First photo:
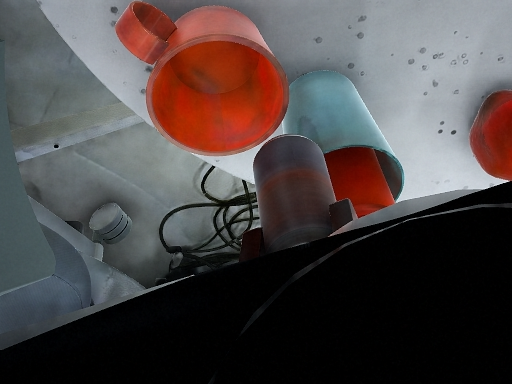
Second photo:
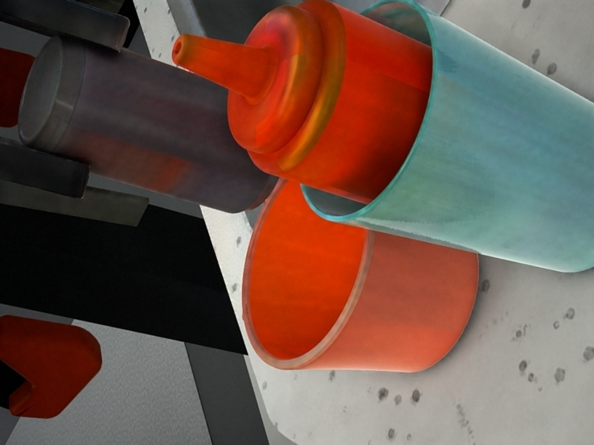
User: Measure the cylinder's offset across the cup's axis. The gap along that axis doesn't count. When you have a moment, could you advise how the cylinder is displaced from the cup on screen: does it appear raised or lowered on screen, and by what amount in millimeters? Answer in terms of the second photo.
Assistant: Raised, 19.1 mm
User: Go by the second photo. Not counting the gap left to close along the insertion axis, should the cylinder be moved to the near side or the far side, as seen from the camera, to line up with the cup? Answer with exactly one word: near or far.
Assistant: far
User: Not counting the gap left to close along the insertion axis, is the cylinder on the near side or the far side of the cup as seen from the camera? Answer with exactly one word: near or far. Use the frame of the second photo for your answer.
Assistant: near
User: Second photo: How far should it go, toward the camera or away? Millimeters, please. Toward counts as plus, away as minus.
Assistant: -17.8 mm
